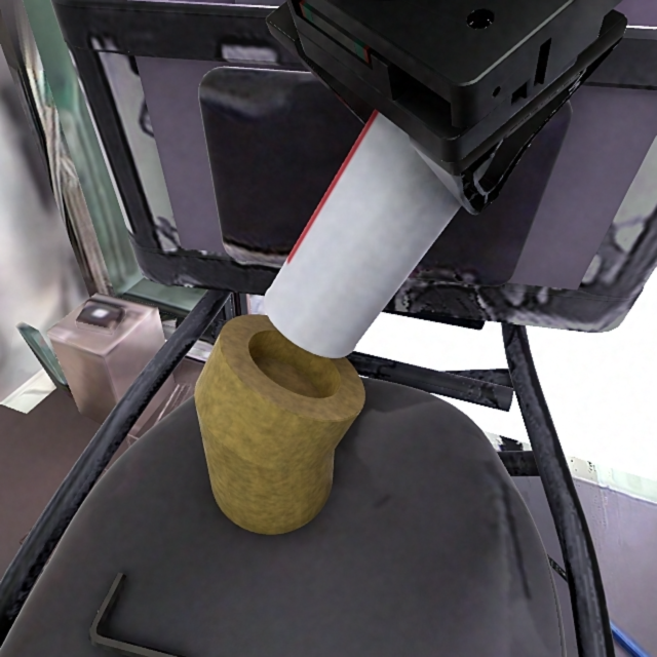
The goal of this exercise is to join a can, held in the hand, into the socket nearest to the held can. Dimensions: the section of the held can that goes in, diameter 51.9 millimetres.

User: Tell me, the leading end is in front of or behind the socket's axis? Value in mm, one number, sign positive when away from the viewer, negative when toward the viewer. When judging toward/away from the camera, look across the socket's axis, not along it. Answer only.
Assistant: 0.6
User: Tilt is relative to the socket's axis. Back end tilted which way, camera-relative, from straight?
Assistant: Toward the camera.
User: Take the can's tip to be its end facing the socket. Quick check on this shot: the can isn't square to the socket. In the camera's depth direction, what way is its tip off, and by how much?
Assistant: Away from the camera, 4°
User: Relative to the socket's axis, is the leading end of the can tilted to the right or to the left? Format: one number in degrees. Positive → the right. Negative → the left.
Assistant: -4
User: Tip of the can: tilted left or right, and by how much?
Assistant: Left by 4°
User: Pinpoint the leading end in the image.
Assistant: (310, 320)
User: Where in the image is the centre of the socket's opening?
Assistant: (296, 362)
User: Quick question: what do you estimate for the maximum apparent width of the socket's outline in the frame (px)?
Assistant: 102 px
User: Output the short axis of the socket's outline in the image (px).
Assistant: 52 px
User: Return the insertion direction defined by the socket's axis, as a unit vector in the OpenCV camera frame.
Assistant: [-0.46, 0.78, 0.42]
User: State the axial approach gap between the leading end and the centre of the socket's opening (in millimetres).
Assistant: 24.3 mm
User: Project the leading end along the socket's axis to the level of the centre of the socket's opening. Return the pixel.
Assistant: (289, 357)
